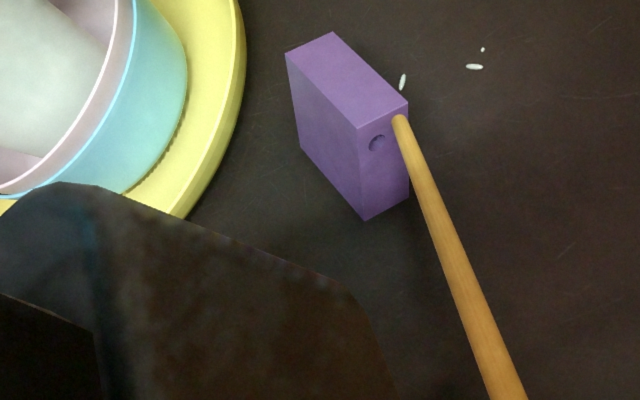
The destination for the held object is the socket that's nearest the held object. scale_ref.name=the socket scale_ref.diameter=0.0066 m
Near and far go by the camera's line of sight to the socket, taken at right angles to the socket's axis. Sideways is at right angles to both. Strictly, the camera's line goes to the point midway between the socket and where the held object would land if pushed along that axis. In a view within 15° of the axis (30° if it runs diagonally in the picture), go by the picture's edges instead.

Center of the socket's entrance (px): (377, 142)
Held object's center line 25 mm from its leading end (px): (417, 167)
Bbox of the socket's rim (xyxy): [368, 134, 385, 151]
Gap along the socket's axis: 1.2 mm
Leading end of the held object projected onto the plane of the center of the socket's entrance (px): (396, 117)
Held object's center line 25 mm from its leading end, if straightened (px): (446, 166)
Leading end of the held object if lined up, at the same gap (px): (379, 145)
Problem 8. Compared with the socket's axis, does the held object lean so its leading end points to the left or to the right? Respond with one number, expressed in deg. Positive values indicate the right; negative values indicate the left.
15
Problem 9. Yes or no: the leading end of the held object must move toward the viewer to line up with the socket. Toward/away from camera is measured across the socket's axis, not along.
No
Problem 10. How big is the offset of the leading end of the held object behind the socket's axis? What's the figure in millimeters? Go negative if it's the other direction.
-2.5
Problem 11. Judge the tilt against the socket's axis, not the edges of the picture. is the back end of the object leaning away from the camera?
no
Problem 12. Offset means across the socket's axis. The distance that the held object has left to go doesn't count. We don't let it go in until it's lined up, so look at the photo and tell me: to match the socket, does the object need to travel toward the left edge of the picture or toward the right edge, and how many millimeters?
Toward the left edge, 10.0 mm
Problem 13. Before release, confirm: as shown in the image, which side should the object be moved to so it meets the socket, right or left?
Left
